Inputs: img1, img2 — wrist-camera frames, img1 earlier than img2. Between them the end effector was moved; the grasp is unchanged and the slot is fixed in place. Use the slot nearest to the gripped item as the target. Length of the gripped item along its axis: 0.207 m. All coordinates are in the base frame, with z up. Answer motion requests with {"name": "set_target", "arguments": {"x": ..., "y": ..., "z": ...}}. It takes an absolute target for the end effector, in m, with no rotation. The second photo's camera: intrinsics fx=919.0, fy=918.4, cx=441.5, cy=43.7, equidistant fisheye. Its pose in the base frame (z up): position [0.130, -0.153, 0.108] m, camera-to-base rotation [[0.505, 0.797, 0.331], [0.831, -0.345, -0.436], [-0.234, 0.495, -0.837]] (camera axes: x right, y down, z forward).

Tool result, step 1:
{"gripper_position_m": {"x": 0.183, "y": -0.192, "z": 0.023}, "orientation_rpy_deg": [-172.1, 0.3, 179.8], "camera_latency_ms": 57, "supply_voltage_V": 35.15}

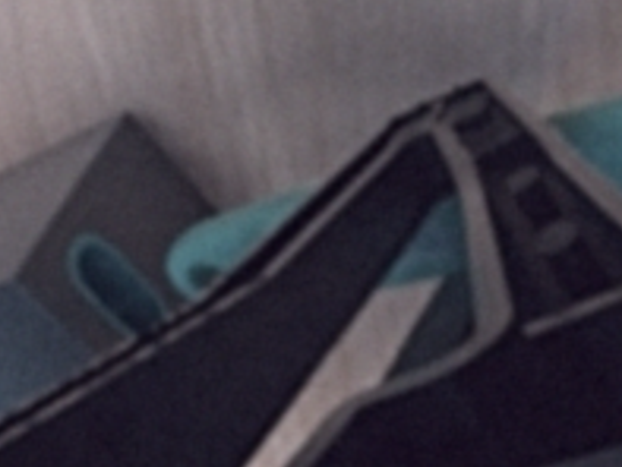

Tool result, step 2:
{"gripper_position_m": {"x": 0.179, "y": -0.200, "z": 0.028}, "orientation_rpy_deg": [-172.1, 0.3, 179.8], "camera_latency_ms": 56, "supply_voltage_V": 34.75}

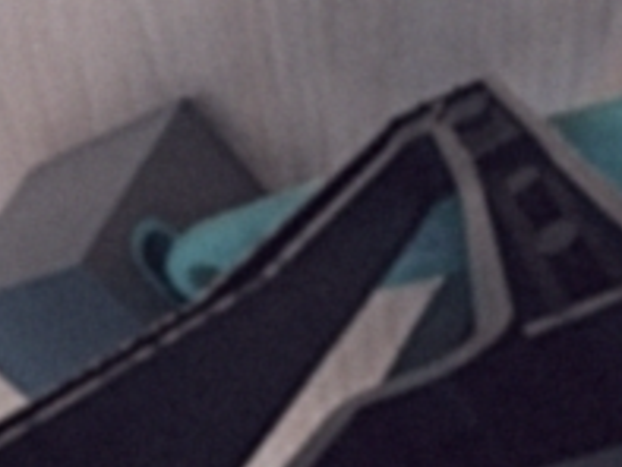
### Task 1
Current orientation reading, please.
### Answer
[-172.1, 0.3, 179.8]

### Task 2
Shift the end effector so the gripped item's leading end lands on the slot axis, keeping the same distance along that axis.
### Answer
{"name": "set_target", "arguments": {"x": 0.180, "y": -0.200, "z": 0.026}}

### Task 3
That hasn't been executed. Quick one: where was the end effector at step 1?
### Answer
{"x": 0.183, "y": -0.192, "z": 0.023}
